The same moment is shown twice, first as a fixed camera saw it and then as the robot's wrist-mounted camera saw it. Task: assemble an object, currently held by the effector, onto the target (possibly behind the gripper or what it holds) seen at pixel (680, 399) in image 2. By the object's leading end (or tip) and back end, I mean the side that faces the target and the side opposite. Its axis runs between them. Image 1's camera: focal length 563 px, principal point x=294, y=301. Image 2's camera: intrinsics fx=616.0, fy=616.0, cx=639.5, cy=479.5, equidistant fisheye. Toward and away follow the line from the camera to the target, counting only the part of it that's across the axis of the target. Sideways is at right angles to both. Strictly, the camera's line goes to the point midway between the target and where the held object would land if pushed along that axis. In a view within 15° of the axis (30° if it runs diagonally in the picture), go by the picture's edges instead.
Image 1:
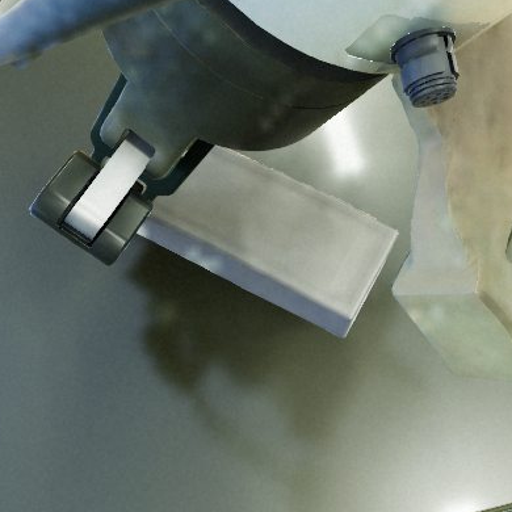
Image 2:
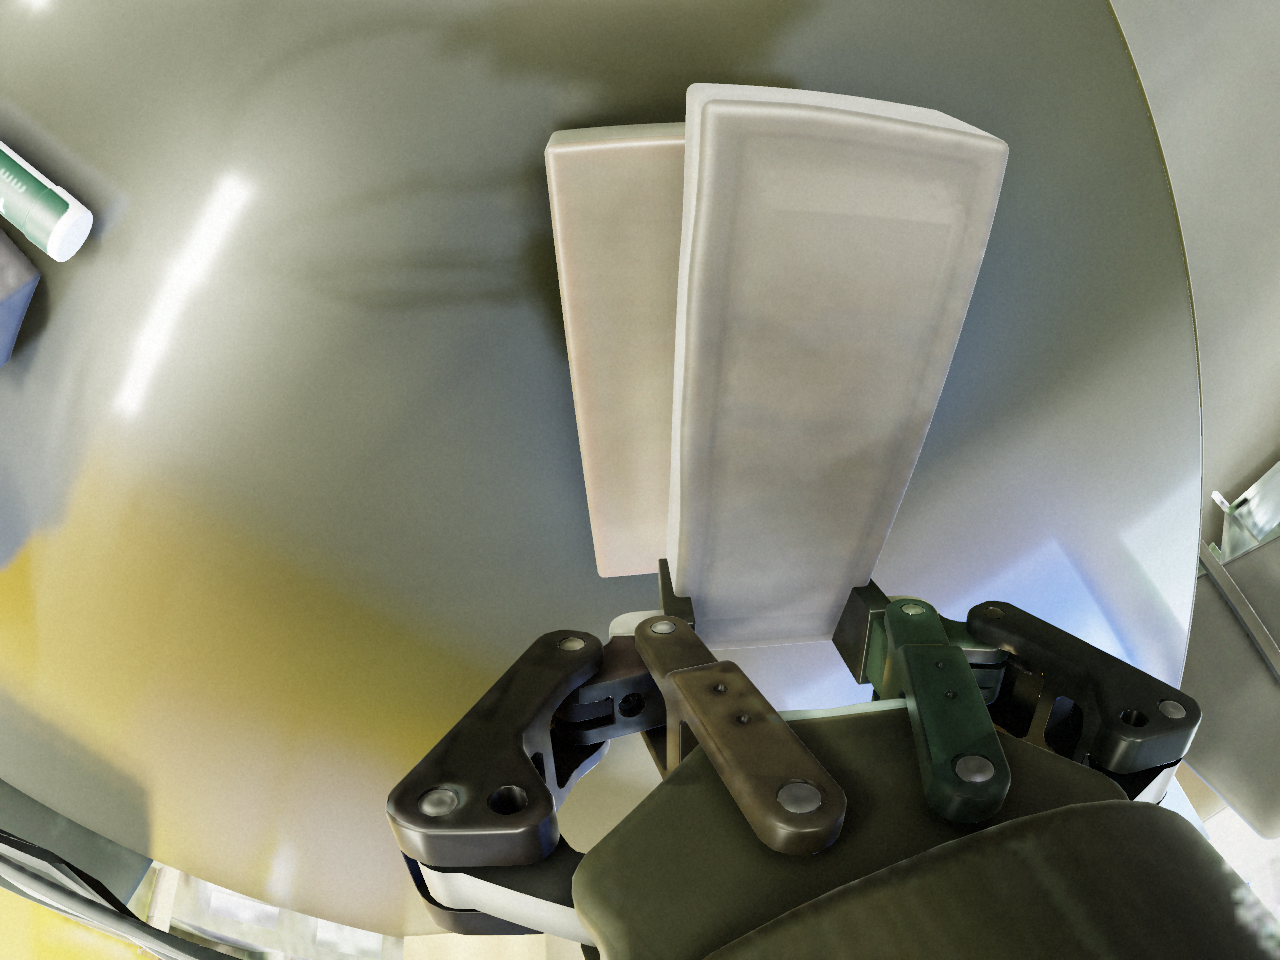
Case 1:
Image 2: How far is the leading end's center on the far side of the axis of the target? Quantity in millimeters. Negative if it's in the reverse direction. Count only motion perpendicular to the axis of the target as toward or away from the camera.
-0.5

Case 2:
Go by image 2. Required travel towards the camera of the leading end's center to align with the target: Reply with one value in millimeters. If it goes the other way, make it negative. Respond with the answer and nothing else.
-0.5

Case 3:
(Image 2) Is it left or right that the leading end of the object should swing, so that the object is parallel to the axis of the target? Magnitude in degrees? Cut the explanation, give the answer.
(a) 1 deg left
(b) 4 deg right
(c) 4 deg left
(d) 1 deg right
c

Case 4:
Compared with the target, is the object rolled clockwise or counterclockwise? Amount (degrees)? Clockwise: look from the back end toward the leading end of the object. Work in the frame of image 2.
Clockwise, 3 deg

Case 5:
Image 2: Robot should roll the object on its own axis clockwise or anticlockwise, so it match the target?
anticlockwise

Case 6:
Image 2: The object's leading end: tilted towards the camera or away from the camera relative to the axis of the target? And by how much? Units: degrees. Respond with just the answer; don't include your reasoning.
Towards, 2 deg

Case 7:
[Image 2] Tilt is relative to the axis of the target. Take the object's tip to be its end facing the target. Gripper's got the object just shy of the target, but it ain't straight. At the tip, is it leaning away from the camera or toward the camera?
Toward
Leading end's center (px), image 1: x=244, y=236
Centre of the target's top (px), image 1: x=249, y=205
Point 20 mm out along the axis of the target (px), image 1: x=249, y=185
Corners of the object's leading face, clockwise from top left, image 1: x=156, y=143, x=387, y=256, x=343, y=341, x=100, y=215
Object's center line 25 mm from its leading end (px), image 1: x=242, y=208
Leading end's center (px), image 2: x=780, y=390
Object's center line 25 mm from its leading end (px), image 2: x=807, y=465
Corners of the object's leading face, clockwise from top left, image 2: x=682, y=81, x=941, y=109, x=823, y=569, x=664, y=576
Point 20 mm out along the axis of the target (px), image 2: x=692, y=449
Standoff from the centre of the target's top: 11.4 mm
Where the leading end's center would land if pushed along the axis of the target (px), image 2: x=767, y=365
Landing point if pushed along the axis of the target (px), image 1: x=244, y=245

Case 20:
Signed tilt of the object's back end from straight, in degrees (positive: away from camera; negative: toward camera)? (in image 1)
+4°

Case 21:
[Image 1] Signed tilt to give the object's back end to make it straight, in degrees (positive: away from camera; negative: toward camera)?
-4°
